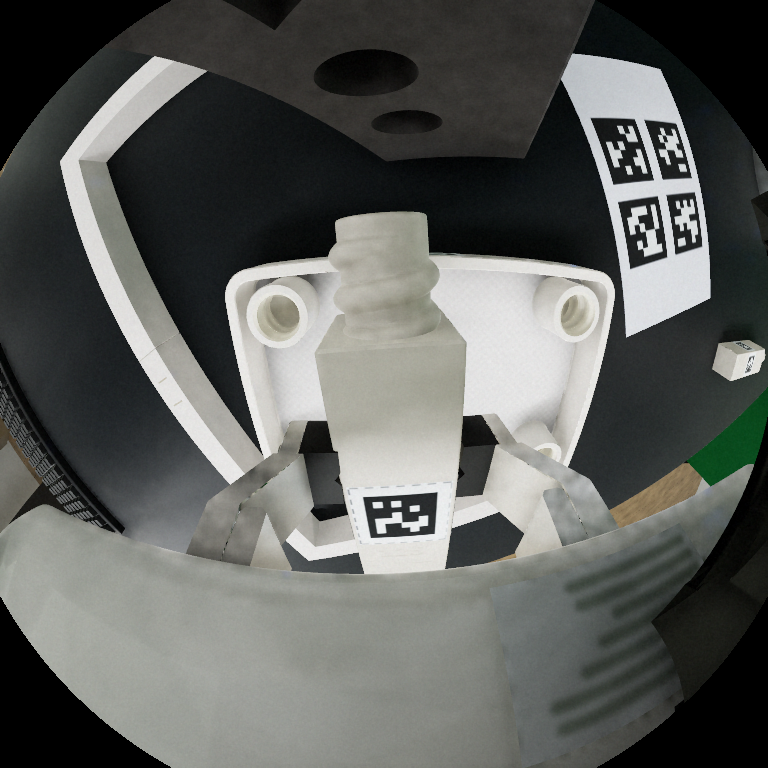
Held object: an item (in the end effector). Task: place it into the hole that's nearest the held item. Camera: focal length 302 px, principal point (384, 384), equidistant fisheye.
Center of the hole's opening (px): (366, 75)
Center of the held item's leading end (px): (380, 216)
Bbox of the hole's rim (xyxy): [313, 49, 418, 96]
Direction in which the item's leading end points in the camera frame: [-0.07, -0.89, -0.45]
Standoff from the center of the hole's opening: 39.7 mm
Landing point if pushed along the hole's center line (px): (371, 65)
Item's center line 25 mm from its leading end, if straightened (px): (386, 323)

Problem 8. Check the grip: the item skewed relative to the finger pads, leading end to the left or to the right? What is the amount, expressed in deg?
1° left

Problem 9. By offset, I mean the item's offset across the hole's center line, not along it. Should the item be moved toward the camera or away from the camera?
away from the camera

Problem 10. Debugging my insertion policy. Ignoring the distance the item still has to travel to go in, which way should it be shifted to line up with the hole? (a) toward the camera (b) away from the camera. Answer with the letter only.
b

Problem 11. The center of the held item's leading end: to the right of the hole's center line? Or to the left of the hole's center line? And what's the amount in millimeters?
1.3 mm right

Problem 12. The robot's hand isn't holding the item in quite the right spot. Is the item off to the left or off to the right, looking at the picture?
It's off to the right.

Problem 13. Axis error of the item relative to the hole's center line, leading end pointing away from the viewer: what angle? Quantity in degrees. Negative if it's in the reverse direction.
0

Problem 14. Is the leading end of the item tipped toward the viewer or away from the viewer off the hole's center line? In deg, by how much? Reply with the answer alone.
0°

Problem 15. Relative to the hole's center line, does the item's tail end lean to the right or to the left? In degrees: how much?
1° right
